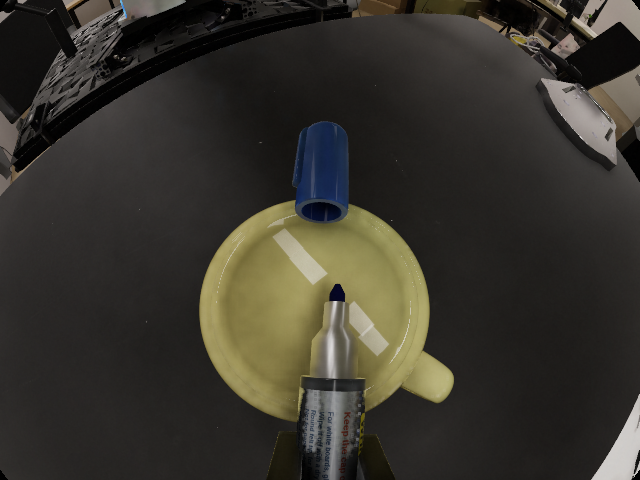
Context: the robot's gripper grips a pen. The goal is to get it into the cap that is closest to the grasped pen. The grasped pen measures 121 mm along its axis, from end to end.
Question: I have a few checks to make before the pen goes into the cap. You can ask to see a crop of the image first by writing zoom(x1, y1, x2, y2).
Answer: zoom(240, 170, 470, 400)
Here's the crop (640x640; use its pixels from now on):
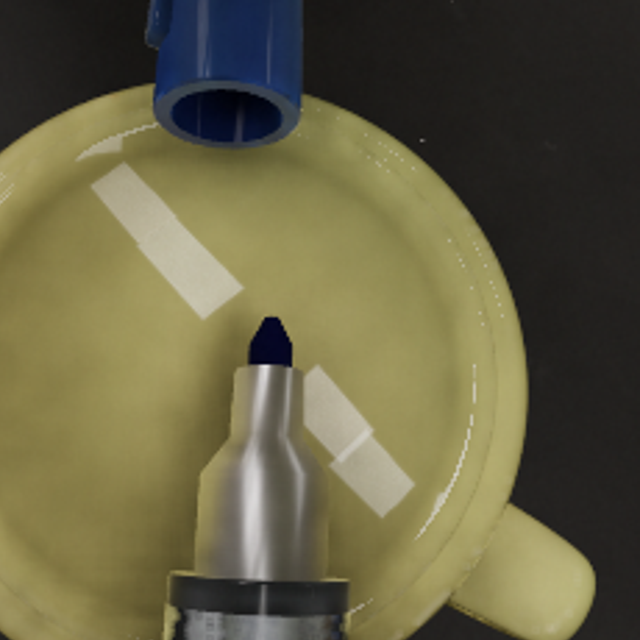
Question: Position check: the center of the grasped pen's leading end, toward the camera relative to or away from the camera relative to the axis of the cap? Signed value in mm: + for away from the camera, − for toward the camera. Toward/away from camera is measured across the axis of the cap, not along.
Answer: 0
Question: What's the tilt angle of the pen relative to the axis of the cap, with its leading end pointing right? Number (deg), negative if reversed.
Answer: 0
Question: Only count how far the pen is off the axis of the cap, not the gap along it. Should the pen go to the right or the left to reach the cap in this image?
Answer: The left
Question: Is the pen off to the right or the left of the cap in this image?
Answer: The right
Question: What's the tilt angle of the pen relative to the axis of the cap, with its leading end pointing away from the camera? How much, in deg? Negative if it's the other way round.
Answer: 5
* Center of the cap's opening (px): (226, 117)
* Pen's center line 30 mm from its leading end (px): (258, 602)
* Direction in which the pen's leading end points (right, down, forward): [0.06, -0.89, 0.45]
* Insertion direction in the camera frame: [0.05, -0.92, 0.38]
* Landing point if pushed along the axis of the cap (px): (278, 120)
